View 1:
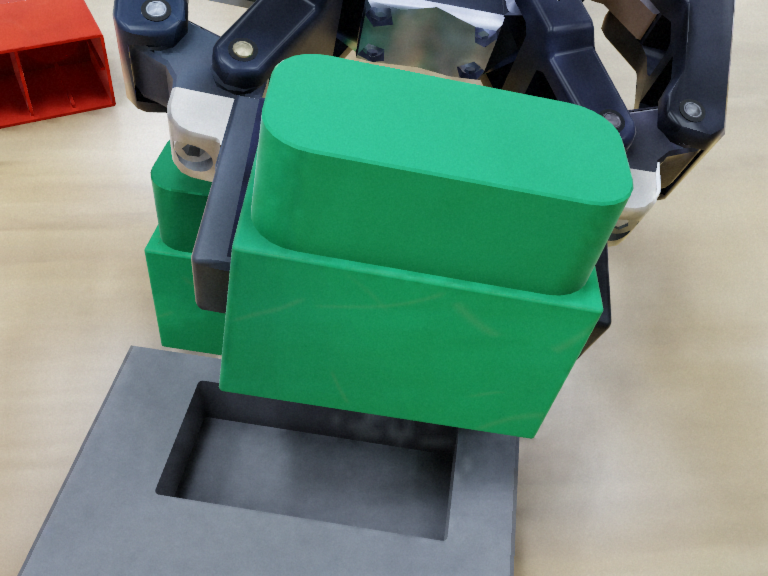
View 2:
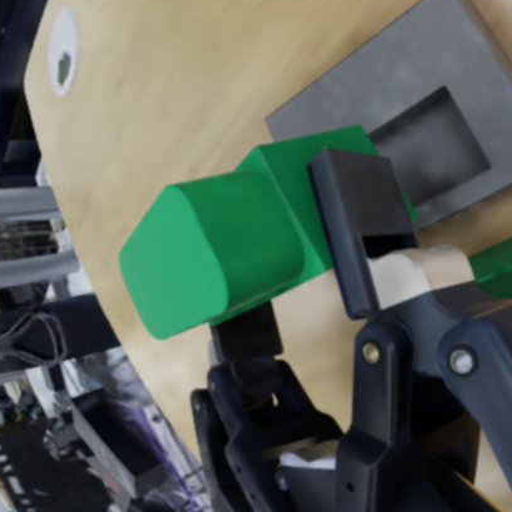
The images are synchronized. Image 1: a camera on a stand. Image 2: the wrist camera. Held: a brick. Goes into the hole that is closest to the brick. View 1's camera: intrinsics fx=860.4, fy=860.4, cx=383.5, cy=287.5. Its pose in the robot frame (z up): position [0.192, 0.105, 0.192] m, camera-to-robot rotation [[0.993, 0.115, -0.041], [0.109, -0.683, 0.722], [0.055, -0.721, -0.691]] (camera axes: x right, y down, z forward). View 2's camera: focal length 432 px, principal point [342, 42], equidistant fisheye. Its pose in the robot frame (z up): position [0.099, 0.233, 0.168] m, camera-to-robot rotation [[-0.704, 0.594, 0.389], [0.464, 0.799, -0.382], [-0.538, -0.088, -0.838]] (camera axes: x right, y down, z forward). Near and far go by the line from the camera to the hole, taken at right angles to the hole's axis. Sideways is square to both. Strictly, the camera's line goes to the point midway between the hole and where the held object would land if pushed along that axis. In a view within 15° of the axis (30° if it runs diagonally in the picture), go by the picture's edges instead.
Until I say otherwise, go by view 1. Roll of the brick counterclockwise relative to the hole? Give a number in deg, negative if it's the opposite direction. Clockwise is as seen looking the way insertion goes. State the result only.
+6
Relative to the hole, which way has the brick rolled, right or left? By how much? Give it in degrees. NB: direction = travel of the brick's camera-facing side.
right, 6°
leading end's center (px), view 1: [383, 355]
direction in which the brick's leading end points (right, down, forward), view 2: [0.63, 0.01, 0.78]
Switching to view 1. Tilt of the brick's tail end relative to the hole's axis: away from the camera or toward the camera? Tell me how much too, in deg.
toward, 1°
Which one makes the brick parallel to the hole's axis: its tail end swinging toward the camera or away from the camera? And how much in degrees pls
away, 1°
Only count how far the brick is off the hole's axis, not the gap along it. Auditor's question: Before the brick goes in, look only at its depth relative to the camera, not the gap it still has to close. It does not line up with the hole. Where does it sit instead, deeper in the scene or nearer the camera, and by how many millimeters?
Deeper in the scene, 3 mm
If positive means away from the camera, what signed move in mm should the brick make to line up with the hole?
-3 mm
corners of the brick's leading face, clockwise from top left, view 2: [255, 213], [359, 122], [419, 216], [296, 286]
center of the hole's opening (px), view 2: [394, 169]
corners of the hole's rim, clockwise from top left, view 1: [199, 379], [460, 419], [447, 541], [153, 493]
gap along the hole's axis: 32 mm
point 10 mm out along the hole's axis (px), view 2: [382, 174]
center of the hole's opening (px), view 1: [314, 455]
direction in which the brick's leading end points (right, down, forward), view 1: [-0.19, 0.69, 0.69]
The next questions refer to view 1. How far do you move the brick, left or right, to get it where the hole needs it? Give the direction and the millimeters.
14 mm left
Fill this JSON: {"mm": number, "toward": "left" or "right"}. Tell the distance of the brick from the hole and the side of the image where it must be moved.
{"mm": 14, "toward": "left"}
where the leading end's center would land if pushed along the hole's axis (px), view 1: [375, 447]
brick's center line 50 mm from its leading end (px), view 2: [188, 267]
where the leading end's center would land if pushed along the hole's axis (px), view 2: [372, 195]
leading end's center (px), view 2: [323, 216]
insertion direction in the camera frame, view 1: [-0.06, 0.72, 0.69]
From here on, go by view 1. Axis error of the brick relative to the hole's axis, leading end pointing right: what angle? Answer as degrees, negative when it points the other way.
-8
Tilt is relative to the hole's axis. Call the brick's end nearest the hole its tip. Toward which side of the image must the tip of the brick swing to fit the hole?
Right
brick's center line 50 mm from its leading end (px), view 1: [439, 164]
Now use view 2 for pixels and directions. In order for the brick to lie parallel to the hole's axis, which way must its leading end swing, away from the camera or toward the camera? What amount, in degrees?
away, 8°
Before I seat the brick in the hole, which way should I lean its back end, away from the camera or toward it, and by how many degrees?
Toward the camera, by 8 degrees.
